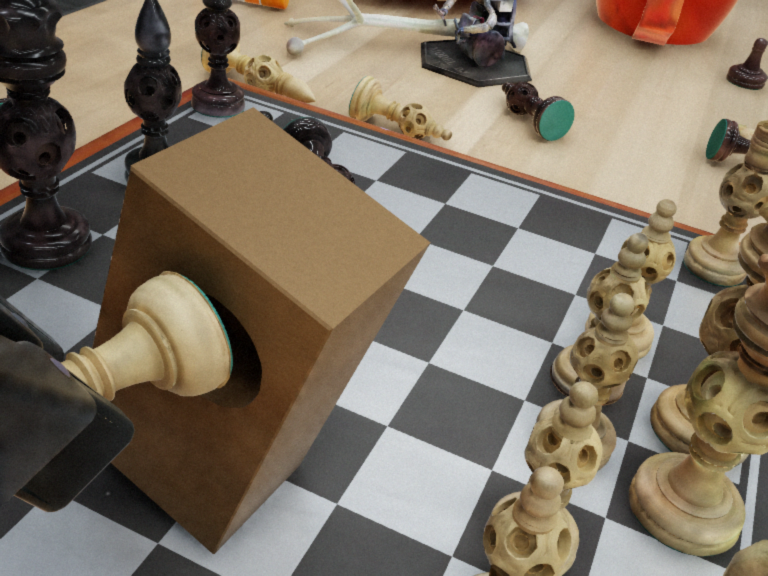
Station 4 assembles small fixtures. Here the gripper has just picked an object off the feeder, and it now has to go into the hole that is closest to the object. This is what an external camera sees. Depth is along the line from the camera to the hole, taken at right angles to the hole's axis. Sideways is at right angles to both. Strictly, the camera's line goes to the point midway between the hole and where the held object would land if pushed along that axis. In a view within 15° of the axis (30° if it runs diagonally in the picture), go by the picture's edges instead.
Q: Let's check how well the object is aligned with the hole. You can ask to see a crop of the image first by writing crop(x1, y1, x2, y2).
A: crop(20, 150, 340, 470)
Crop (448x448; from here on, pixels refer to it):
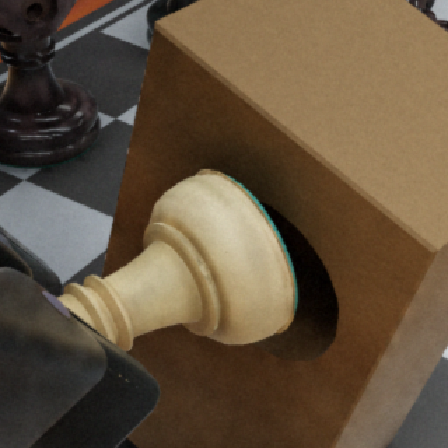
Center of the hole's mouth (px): (261, 278)
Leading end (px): (245, 250)
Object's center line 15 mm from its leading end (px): (165, 290)
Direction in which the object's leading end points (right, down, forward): [0.69, -0.38, 0.61]
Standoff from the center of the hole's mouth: 3.8 mm
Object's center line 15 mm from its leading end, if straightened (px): (179, 298)
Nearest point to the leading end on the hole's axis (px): (246, 290)
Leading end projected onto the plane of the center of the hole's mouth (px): (261, 238)

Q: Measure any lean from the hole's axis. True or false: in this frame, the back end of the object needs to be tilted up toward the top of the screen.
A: False

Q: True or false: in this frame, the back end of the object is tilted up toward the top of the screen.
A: True

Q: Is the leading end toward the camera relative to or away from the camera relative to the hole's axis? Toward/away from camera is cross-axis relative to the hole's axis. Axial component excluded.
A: Toward

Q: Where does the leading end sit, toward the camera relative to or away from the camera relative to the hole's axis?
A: Toward

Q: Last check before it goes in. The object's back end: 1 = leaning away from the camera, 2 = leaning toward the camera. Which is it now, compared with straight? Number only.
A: 1
